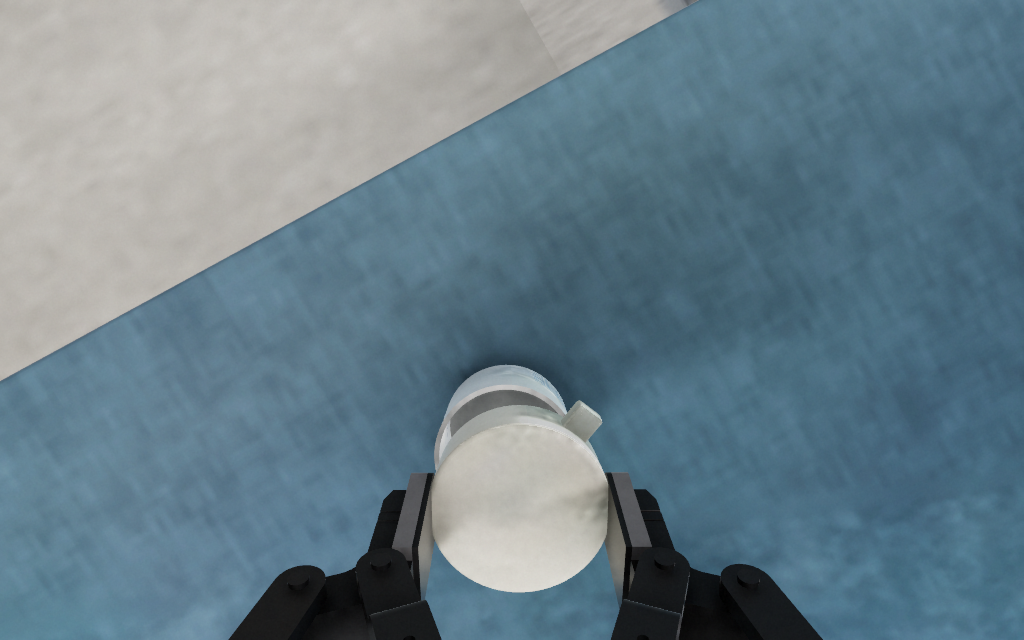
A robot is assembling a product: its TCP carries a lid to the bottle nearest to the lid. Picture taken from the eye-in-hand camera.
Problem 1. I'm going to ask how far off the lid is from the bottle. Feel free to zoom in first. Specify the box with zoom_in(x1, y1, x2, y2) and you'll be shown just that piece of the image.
zoom_in(320, 260, 680, 620)
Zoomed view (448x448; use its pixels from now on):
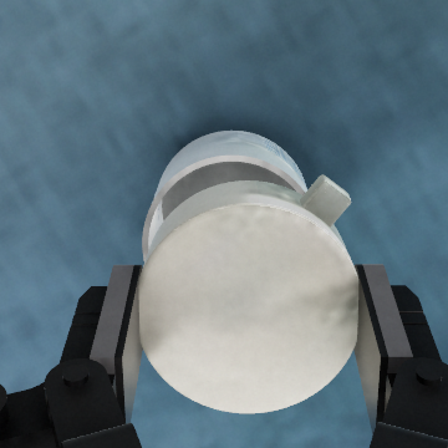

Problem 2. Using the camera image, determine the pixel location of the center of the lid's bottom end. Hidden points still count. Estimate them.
[247, 277]

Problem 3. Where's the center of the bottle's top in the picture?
[231, 243]

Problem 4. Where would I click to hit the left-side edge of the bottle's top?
[141, 246]

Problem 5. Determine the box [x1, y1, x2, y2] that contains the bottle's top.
[141, 154, 321, 331]

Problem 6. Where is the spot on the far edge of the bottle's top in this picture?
[234, 332]

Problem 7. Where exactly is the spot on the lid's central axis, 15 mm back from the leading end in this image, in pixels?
[248, 305]

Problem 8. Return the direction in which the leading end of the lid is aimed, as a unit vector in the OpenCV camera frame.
[-0.01, -0.21, 0.98]

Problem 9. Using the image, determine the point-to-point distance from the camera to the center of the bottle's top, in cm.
22.6 cm

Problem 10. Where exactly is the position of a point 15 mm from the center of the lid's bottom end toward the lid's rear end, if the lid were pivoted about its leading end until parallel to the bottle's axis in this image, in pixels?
[248, 297]

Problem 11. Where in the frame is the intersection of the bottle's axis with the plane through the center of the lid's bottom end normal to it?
[231, 253]

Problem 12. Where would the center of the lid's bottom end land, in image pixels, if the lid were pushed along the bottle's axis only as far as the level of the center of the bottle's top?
[246, 266]

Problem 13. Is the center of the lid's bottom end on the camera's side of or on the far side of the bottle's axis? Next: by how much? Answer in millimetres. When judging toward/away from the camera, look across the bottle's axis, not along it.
far side, 6.4 mm

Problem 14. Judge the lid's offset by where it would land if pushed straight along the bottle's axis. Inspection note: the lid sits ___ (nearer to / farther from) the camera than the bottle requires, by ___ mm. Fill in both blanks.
Farther from, 6.4 mm

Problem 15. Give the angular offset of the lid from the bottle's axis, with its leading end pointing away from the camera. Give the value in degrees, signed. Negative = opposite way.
-8

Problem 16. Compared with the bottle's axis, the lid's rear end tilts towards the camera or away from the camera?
away
